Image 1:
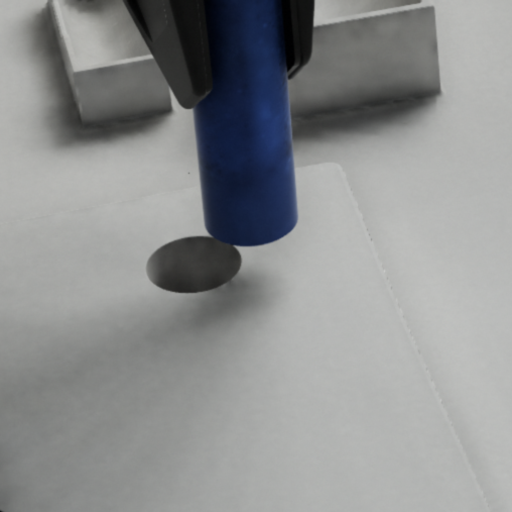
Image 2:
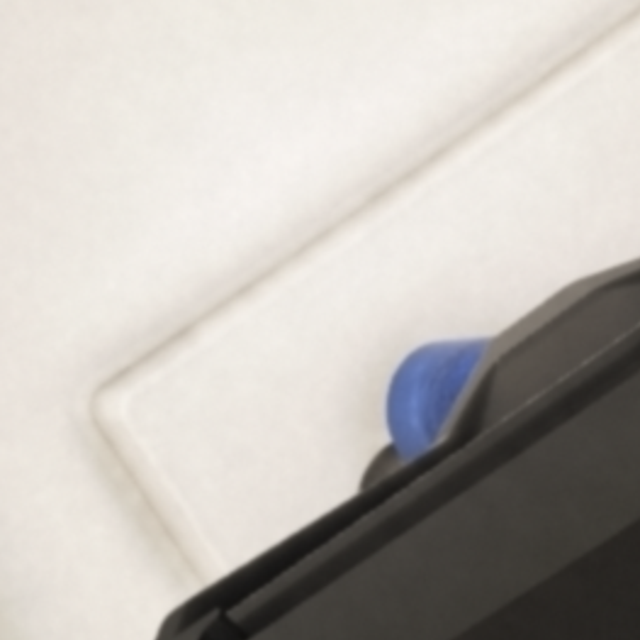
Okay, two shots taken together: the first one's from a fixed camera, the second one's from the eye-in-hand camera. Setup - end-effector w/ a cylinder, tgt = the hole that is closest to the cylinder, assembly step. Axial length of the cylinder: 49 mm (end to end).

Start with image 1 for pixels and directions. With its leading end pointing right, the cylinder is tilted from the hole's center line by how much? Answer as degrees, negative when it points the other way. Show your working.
Leading end at (251, 222)
30 mm back along its center line: (237, 69)
If it were straight, that would be at (233, 69)
The difference has a component of 4.0 px right
At about 6.16 px/mm, that's 4.0 / 6.16 = 0.6 mm
Its back end leans asin(0.6 / 30) = 1° that way, so its leading end points left
Final answer: -1
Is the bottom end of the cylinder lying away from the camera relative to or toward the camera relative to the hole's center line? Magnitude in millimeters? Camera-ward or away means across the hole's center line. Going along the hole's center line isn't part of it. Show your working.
Image 1: leading end at (251, 222), hole at (193, 263)
Image 2: leading end at (444, 410), hole at (421, 503)
Let g be the gap along the axis, d the offset away from image 1's camera, and s the offset to the right in image 1
s ≈ 10.7 mm
In image 1 it looks 5.7 mm out along the axis: 0.82 g + 0.57 d - 0.01 s = 5.7
In image 2 it looks 0.9 mm out along the axis: 0.43 g - 0.71 d - 0.55 s = 0.9
Solving: g = 9.7 mm, d = -3.7 mm
Final answer: toward, 3.7 mm
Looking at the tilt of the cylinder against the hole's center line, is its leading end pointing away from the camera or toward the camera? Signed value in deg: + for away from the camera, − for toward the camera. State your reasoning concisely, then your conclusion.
If it were straight, the cylinder would be seen about 56° from end-on
It's seen about 56° from end-on
Its back end leans 56 - 56 = 0°
Final answer: 0
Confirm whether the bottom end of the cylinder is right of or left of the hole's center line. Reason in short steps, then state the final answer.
Leading end at (251, 222), hole at (193, 263)
Gap along the axis ≈ 9.6 mm
Pushed straight in, it lands at (256, 268)
Its miss has a component of 62.4 px right
Scale that way ≈ 5.81 px/mm
Offset = 62.4 / 5.81 = 10.7 mm
Final answer: right
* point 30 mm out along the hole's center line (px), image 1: (173, 116)
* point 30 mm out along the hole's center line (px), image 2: (545, 523)
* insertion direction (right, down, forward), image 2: [-0.43, -0.02, 0.90]
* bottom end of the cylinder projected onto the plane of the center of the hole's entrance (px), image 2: (409, 409)
